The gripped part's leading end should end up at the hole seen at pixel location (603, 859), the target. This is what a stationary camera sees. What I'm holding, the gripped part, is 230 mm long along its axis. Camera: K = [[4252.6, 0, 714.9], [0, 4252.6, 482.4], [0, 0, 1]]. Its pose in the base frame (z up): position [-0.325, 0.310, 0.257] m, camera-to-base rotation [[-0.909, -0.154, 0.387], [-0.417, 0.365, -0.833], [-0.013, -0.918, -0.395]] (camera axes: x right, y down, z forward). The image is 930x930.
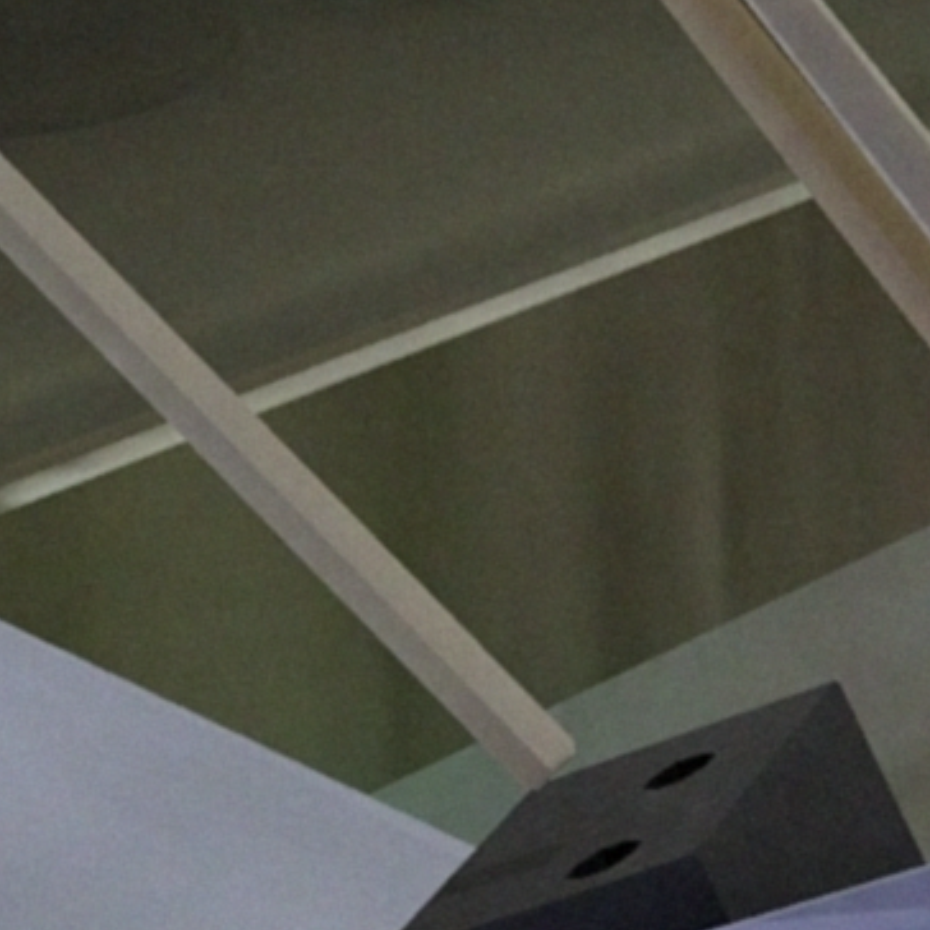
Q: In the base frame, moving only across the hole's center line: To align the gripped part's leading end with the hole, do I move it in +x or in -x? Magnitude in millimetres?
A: -x, 5.2 mm

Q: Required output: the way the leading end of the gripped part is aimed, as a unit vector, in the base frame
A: [-0.77, 0.02, -0.64]

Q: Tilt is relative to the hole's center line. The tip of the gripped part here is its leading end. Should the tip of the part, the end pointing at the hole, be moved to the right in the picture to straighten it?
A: No

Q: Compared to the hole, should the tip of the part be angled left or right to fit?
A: Left.

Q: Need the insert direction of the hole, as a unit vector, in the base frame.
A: [-0.46, 0.00, -0.89]

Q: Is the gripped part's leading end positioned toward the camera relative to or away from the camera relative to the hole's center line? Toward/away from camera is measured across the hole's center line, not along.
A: Away

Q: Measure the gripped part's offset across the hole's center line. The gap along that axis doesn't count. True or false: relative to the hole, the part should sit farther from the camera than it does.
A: False

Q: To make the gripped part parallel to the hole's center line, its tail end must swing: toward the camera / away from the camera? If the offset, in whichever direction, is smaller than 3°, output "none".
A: Toward

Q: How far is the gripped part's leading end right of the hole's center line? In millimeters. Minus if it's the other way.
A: -0.4
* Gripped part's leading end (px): [555, 771]
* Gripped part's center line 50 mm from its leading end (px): [185, 391]
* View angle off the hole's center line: 76°
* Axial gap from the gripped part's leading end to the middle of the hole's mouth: 7.3 mm
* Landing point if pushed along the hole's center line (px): [589, 839]
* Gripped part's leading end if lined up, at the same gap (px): [569, 790]
